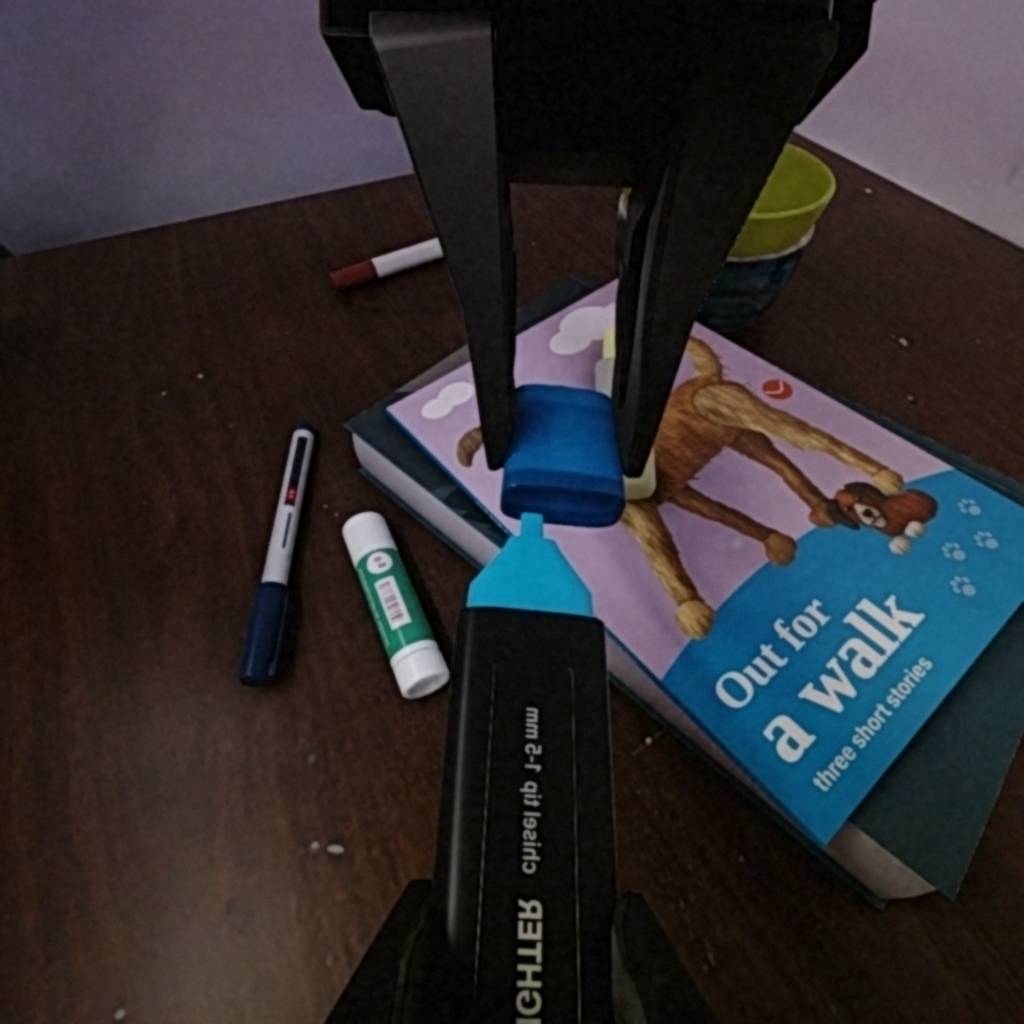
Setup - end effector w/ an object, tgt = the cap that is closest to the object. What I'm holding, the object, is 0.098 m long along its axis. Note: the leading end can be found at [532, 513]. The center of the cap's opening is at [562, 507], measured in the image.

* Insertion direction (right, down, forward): [0.04, -0.81, 0.58]
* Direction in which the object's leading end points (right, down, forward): [0.04, -0.82, 0.58]
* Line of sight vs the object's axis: 55 degrees
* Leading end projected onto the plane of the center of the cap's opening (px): [532, 501]

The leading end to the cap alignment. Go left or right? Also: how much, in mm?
Right, 6 mm

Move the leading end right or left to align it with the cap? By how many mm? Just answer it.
Right, 6 mm

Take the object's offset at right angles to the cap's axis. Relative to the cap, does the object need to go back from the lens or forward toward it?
Back from the lens, 2 mm.
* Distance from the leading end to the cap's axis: 7 mm
